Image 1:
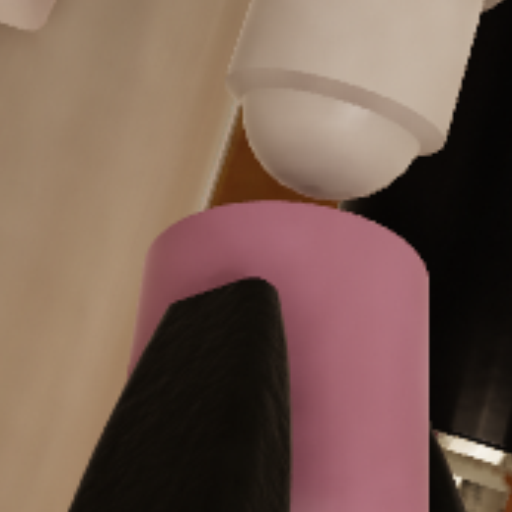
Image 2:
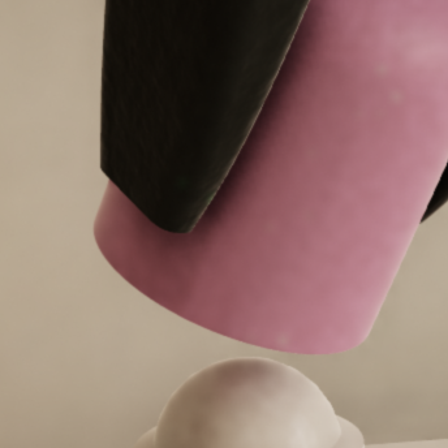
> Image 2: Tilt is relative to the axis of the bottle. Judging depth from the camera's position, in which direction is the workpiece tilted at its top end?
Toward the camera's position
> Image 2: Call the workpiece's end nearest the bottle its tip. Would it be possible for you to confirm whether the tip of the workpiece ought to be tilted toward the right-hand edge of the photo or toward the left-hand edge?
It ought to be tilted toward the right-hand edge.
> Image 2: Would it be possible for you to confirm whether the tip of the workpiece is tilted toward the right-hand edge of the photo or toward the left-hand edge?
It is tilted toward the left-hand edge.
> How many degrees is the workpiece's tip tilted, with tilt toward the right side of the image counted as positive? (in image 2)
-24°
